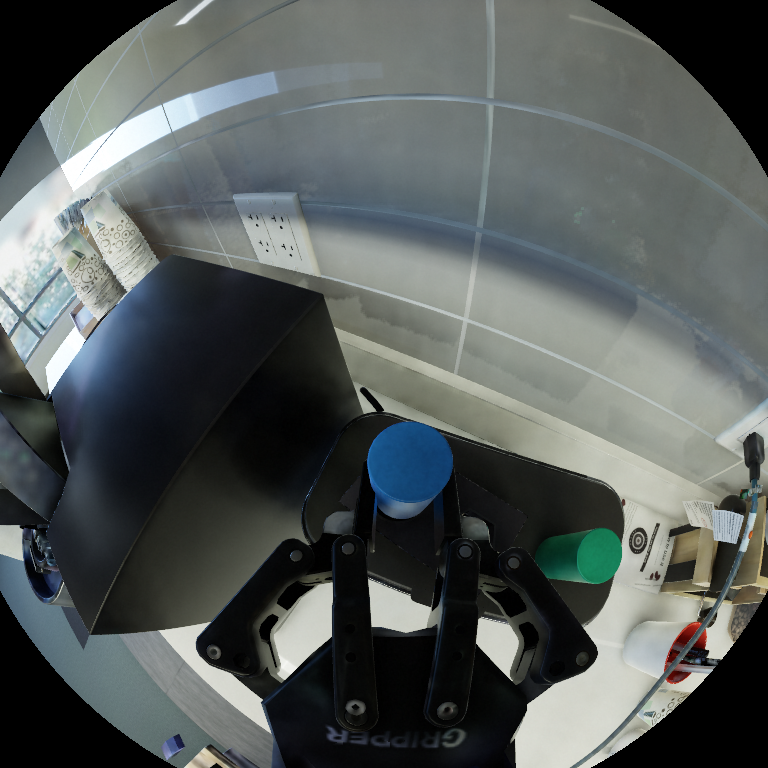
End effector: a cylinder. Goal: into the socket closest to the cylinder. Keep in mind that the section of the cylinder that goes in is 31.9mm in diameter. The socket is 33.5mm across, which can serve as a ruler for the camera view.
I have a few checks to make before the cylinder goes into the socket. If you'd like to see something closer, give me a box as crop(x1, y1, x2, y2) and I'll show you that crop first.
crop(350, 430, 470, 550)
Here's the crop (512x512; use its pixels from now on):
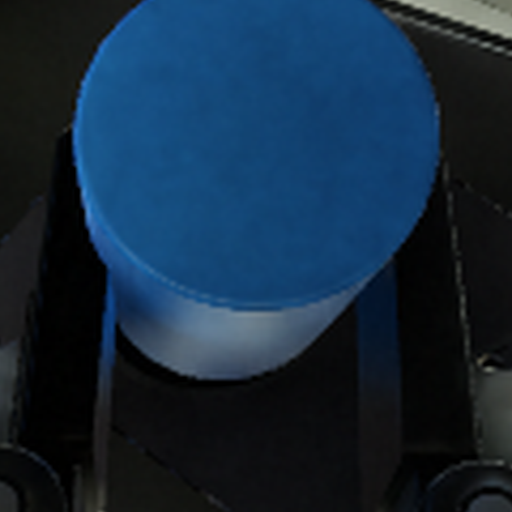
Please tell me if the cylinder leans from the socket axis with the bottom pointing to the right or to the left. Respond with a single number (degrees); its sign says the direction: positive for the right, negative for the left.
-5
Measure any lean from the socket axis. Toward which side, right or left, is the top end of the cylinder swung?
right
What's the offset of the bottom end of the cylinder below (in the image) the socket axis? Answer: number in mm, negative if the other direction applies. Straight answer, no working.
+1
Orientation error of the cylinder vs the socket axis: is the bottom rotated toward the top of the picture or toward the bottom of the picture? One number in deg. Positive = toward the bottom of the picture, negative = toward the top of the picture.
-1
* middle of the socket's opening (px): (208, 267)
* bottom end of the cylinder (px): (223, 261)
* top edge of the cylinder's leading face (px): (221, 145)
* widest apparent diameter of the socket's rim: 251 px
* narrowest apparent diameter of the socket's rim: 236 px
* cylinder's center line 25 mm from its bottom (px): (235, 222)
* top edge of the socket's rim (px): (206, 148)
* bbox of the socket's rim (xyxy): [84, 150, 332, 387]
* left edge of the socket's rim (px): (83, 269)
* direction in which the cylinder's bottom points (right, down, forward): [0.01, 0.51, 0.86]
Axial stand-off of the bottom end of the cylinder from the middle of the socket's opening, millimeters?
Hard to tell from nearly end-on: probably 0 to 13 mm. A side view would settle it.
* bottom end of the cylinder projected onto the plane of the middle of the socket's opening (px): (225, 270)
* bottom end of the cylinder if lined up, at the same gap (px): (205, 257)
